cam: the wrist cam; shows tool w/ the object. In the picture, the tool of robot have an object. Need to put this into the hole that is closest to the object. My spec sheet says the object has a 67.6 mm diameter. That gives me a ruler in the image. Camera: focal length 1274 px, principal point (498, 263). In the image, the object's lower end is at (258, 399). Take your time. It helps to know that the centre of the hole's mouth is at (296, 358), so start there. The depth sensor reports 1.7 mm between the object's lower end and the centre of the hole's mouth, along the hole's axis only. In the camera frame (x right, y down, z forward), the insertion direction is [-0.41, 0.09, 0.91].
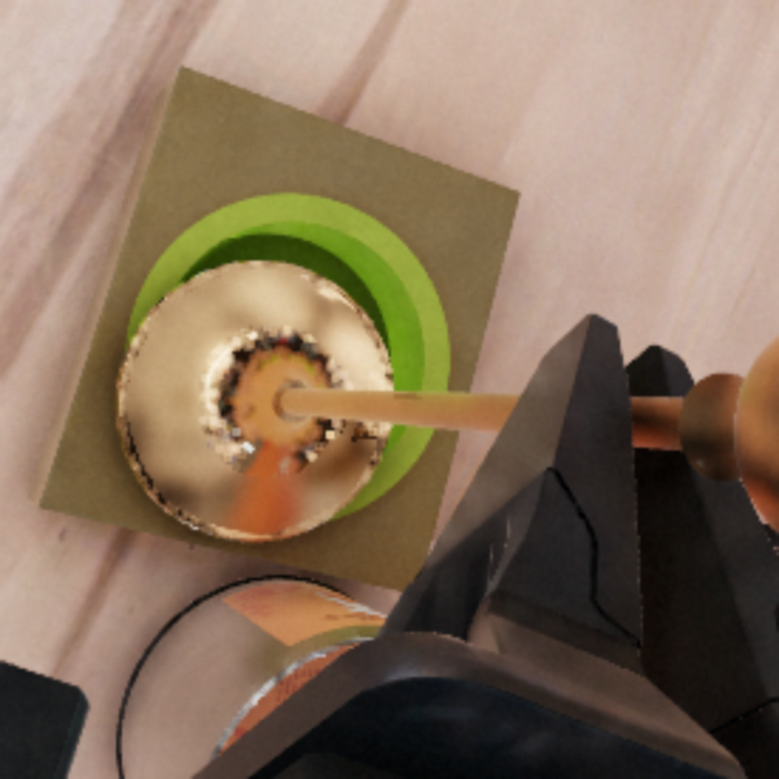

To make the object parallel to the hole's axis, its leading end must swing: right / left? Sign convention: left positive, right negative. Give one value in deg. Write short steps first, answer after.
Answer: Leading end at (258, 399)
50 mm back along its center line: (318, 402)
If it were straight, that would be at (316, 400)
The difference has a component of 1.6 px right
At about 4.64 px/mm, that's 1.6 / 4.64 = 0.3 mm
Its rear end leans asin(0.3 / 50) = 0° that way
=> 0

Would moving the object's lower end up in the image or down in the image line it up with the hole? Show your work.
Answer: Leading end at (258, 399), hole at (296, 358)
Gap along the axis ≈ 1.7 mm
Pushed straight in, it lands at (256, 399)
Its miss has a component of 41.5 px down in the image
Scale that way ≈ 4.06 px/mm
Offset = 41.5 / 4.06 = 10.2 mm
=> Up

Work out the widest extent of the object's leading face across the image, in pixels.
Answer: 280

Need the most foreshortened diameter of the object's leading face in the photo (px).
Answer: 271

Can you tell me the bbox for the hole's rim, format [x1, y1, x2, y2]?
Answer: [155, 222, 424, 497]

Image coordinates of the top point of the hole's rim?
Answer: (298, 221)

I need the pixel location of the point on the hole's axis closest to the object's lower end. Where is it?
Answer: (297, 357)
